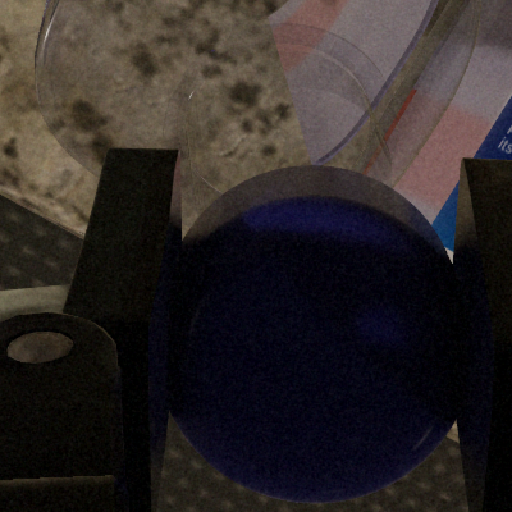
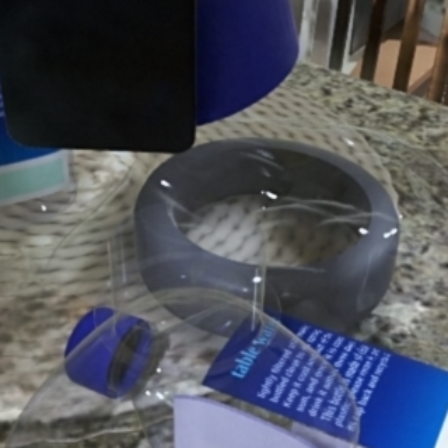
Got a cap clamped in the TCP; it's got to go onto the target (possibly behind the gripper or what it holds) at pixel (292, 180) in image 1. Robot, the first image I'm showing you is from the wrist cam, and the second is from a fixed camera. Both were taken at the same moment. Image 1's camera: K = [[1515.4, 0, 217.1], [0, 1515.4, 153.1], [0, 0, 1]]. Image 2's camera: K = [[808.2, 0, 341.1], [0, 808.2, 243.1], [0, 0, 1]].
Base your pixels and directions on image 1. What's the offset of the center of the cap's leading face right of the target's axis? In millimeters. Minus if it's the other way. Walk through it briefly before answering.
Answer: Leading end at (311, 308), target at (292, 180)
Gap along the axis ≈ 31.5 mm
Pushed straight on, it lands at (280, 182)
Its miss has a component of 12.2 px left
Scale that way ≈ 7.94 px/mm
Offset = 12.2 / 7.94 = 1.5 mm
Answer: -1.5

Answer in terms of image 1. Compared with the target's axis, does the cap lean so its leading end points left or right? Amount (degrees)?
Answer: right, 2°

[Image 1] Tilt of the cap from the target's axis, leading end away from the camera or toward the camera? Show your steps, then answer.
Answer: If it were straight, the cap would be seen about 31° from end-on
It's seen about 15° from end-on
Its tail end leans 31 - 15 = 16° toward the camera, so its leading end points away from the camera
Answer: away
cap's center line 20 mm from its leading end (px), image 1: (314, 363)
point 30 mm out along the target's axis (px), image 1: (323, 299)
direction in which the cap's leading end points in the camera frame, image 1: [0.04, -0.16, 0.99]
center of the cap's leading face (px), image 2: (189, 66)
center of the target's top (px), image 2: (188, 242)
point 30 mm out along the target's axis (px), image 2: (188, 72)
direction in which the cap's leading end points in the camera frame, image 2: [0.14, 0.71, 0.69]
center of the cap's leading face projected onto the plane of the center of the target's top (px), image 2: (189, 248)

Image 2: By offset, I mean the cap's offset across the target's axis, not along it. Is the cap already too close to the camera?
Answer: Yes

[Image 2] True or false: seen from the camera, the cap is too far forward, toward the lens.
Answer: True
